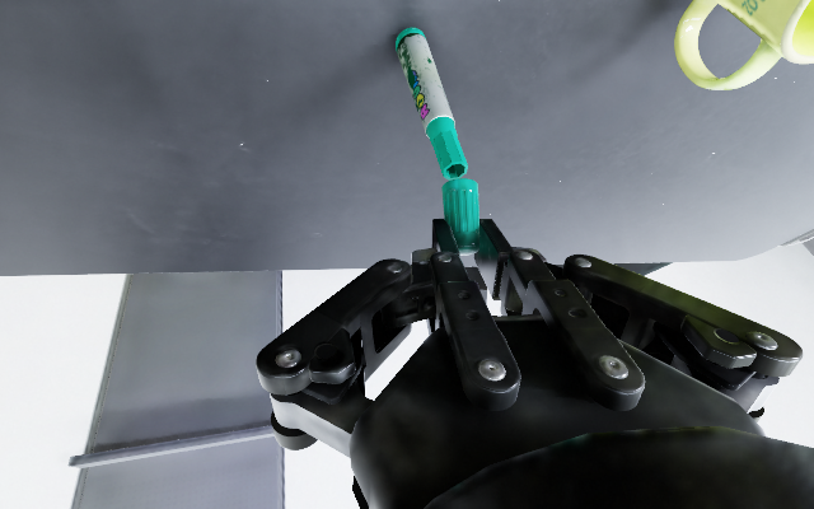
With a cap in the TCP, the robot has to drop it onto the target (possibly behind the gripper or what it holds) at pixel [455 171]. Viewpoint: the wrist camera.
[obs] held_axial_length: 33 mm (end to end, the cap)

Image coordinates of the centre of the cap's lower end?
(459, 186)
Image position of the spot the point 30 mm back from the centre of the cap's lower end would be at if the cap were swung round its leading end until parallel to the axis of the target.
(477, 237)
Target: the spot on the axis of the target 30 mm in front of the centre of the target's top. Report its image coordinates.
(472, 220)
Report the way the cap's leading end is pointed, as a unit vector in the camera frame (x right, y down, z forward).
[-0.02, -0.97, 0.25]
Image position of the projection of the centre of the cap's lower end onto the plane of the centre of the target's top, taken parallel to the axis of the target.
(454, 172)
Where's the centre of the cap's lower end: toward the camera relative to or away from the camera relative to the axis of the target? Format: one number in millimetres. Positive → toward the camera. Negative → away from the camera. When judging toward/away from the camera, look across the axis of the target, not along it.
-0.8
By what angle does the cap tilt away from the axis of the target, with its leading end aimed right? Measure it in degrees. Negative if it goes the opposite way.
14.1
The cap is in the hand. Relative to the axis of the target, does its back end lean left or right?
left
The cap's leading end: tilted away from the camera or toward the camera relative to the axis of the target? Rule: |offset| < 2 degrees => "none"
toward
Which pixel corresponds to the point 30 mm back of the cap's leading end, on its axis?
(463, 246)
